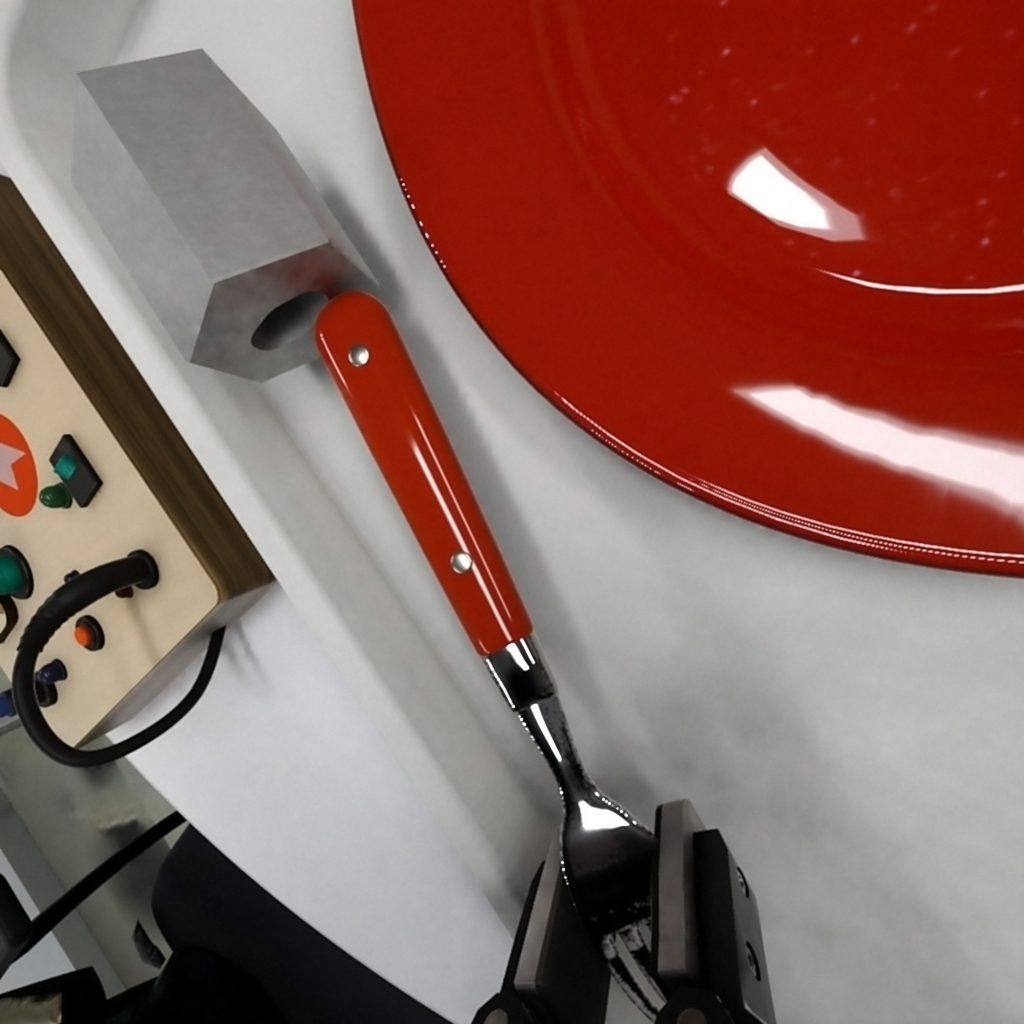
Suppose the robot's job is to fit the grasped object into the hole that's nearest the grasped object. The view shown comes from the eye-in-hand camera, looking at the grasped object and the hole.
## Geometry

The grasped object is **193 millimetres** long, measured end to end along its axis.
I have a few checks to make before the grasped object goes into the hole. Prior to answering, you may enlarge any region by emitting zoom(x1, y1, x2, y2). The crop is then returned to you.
zoom(120, 200, 560, 640)
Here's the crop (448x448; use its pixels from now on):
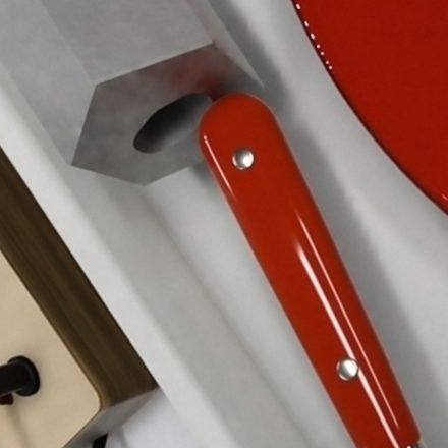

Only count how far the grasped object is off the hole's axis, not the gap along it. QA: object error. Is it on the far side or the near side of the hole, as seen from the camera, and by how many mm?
Far side, 0.7 mm

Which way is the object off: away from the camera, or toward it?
away
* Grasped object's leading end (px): [222, 100]
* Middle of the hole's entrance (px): [173, 124]
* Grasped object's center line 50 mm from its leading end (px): [317, 297]
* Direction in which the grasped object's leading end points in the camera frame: [-0.44, -0.90, 0.05]
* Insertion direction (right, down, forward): [-0.55, -0.83, 0.04]
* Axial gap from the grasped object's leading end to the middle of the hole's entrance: 0.4 mm
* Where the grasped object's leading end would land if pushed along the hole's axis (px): [221, 99]
